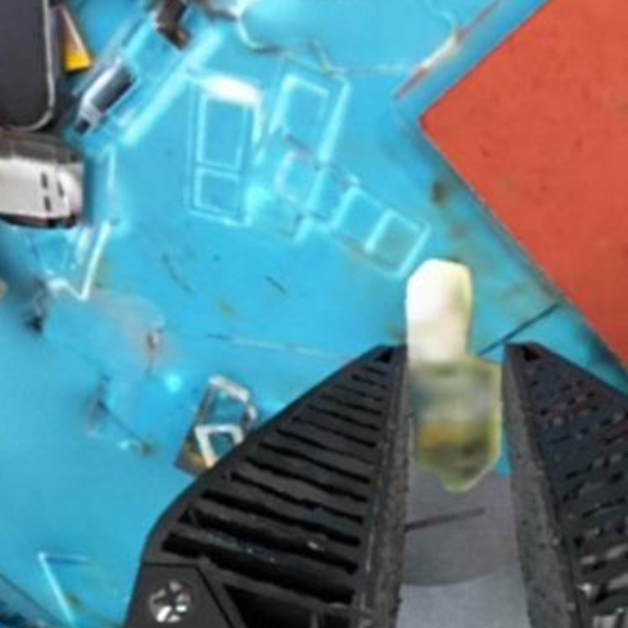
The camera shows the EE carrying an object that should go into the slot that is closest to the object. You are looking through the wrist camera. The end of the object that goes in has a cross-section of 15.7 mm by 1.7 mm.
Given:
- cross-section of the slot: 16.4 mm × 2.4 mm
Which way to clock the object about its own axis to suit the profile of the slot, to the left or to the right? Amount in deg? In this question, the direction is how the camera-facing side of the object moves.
right, 8°
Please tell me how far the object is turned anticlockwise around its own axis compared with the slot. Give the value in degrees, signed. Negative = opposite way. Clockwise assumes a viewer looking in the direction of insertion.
-8
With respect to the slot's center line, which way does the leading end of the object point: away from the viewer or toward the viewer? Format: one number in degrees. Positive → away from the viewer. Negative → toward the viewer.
7
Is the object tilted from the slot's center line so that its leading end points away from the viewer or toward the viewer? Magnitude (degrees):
away, 7°
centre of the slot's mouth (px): (441, 519)
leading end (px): (461, 490)
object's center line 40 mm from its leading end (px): (430, 292)
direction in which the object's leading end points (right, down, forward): [0.15, 0.80, 0.58]
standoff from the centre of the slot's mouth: 6 mm
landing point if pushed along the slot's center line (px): (465, 516)
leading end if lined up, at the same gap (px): (437, 493)
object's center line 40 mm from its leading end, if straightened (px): (430, 279)
